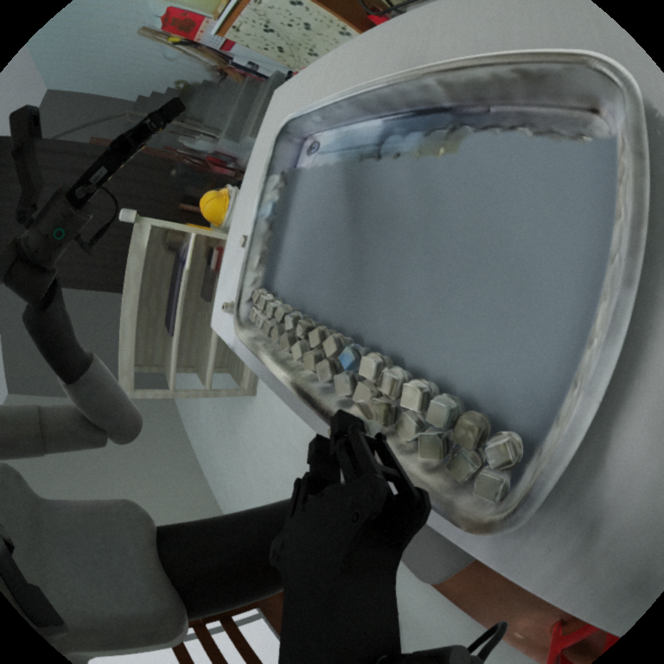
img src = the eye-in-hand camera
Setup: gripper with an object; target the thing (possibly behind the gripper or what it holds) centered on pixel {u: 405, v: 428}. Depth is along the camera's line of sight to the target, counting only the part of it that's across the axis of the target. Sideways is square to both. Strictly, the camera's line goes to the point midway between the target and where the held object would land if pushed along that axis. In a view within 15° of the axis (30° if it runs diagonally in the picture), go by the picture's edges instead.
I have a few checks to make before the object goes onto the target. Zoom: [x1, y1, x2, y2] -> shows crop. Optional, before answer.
[330, 380, 440, 490]
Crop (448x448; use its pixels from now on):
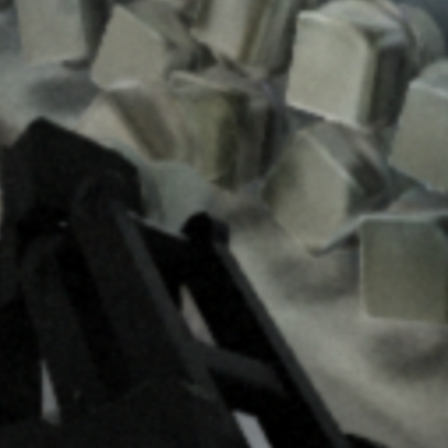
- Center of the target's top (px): (305, 195)
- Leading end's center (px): (177, 221)
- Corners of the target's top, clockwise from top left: (300, 127), (364, 196), (310, 262), (251, 194)
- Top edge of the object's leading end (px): (167, 162)
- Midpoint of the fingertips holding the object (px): (19, 189)
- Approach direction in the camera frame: [0.75, 0.06, 0.66]
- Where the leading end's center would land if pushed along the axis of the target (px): (319, 178)
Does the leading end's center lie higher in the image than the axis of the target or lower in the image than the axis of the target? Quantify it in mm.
Higher, 2.3 mm
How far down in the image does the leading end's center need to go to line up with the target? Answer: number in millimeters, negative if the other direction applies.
2.3
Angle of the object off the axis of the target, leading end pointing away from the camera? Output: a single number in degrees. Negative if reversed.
-2.2
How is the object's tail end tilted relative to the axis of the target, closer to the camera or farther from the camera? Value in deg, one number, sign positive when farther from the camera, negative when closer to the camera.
2.2
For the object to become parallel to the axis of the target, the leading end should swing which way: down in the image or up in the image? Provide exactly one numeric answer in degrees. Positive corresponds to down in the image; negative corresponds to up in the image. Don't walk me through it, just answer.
-9.1
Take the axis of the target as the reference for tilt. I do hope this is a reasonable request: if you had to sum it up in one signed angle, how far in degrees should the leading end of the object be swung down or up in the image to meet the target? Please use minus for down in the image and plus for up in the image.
+9.1°
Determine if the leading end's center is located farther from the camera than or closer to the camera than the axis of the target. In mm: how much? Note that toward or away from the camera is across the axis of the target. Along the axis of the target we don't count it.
Closer, 4.1 mm
